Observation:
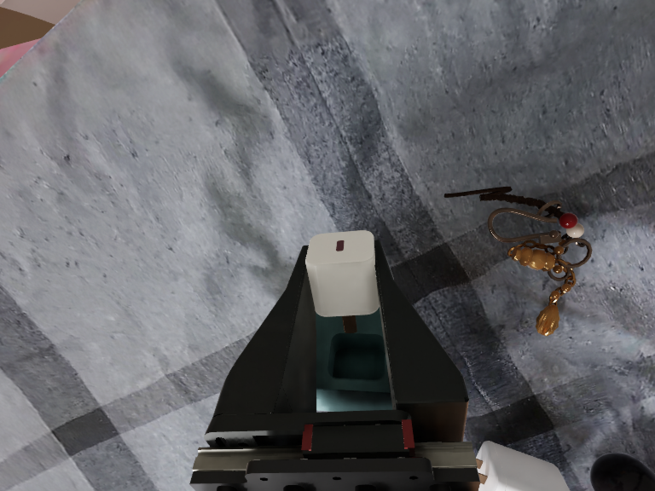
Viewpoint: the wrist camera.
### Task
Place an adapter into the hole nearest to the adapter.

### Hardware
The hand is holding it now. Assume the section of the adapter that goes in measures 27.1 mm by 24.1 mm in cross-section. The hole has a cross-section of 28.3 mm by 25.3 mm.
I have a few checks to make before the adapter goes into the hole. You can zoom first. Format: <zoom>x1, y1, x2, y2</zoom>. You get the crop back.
<zoom>230, 200, 460, 430</zoom>
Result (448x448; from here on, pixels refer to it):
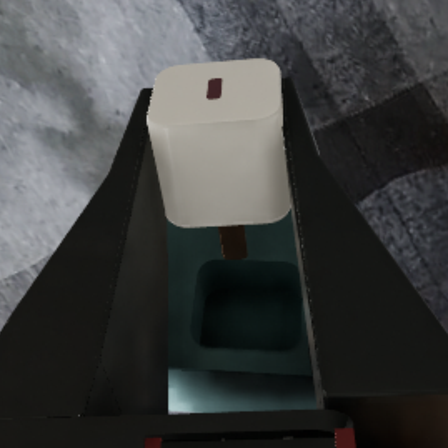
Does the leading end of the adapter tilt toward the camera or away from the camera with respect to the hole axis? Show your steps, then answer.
Leading end at [236, 239]
30 mm back along its center line: [222, 143]
If it were straight, that would be at [223, 165]
The difference has a component of 24.7 px away from the camera
At about 3.4 px/mm, that's 24.7 / 3.4 = 7.3 mm
Its tail end leans asin(7.3 / 30) = 14° that way, so its leading end points toward the camera
Final answer: toward
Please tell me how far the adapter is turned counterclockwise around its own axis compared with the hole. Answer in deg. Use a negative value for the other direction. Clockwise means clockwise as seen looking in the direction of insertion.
4
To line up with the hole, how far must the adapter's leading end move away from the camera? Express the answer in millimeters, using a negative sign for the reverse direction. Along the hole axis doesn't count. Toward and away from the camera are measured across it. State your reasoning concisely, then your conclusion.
Leading end at [236, 239], hole at [247, 302]
Gap along the axis ≈ 17.4 mm
Pushed straight in, it lands at [242, 275]
Its miss has a component of 27.7 px away from the camera
Scale that way ≈ 3.42 px/mm
Offset = 27.7 / 3.42 = 8.1 mm
Final answer: -8.1
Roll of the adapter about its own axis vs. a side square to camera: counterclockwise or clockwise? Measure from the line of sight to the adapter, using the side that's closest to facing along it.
clockwise
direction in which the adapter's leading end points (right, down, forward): [0.14, 0.85, 0.51]
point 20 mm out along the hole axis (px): [240, 262]
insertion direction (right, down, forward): [0.14, 0.70, 0.70]
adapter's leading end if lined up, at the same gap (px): [241, 267]
